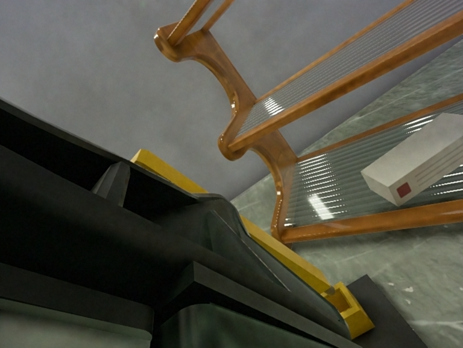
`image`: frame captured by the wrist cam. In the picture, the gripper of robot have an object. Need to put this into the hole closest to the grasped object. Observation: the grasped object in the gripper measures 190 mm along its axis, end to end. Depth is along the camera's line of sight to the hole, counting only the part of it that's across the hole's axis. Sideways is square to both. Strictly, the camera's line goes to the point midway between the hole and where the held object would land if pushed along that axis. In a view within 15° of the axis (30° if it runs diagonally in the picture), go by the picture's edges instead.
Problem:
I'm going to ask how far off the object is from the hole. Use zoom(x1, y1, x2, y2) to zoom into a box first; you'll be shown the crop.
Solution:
zoom(280, 248, 380, 348)
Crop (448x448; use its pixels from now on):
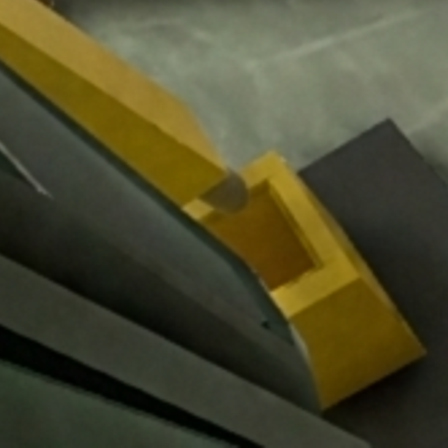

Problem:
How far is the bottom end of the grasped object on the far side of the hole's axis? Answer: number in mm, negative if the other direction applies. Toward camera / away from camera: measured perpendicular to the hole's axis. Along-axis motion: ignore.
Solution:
6.8

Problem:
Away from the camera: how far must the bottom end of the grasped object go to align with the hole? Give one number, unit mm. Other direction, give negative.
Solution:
-6.8

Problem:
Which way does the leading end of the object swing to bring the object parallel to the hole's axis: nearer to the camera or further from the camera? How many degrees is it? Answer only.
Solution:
nearer, 6.7 deg

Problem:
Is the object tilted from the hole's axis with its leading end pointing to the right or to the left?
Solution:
right

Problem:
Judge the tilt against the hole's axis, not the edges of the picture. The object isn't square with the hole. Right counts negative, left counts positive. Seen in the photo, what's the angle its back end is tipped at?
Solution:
8.5°

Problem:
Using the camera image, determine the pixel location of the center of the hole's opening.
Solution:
(253, 244)

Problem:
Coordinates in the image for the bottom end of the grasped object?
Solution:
(234, 196)

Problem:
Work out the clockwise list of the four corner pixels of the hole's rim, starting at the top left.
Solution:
(192, 225), (267, 180), (321, 264), (239, 312)

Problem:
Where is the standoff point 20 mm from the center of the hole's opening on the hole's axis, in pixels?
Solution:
(204, 190)

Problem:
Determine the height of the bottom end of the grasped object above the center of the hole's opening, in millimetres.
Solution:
2.7 mm

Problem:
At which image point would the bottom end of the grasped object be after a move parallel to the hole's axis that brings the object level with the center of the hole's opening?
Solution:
(240, 203)

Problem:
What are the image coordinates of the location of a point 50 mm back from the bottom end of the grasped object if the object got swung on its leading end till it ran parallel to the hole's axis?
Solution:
(103, 52)
